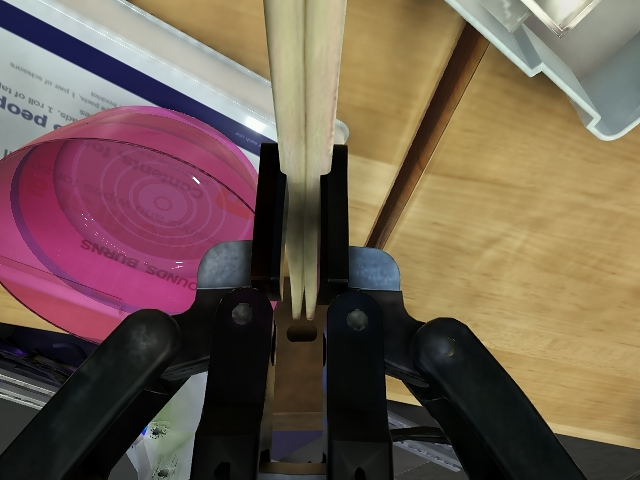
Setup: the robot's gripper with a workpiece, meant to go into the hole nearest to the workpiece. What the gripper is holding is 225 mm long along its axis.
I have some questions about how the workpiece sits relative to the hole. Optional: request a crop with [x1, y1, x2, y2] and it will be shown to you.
[250, 270, 350, 370]
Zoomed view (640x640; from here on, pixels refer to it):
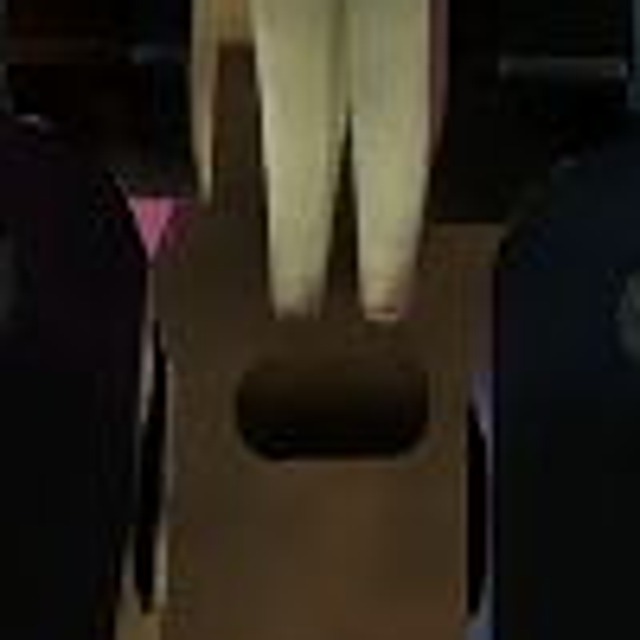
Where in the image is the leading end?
(341, 303)
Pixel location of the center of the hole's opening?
(332, 406)
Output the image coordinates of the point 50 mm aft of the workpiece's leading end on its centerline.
(347, 91)
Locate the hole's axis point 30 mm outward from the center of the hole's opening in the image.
(299, 238)
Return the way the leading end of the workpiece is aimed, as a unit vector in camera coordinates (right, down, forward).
[-0.04, 0.41, 0.91]
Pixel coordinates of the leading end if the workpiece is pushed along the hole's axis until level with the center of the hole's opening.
(343, 312)
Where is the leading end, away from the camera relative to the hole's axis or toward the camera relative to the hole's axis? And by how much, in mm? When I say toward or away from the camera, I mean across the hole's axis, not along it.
Away, 7.5 mm
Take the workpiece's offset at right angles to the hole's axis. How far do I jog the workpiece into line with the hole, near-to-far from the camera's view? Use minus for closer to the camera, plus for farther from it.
-7.5 mm
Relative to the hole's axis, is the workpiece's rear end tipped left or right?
Right
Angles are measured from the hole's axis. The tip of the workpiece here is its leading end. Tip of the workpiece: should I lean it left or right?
Right.
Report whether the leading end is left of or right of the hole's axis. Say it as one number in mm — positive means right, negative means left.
2.2
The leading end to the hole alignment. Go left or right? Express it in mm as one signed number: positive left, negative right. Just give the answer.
2.2
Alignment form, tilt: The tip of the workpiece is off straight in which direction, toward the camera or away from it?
The tip is off straight by 10° away from the camera.
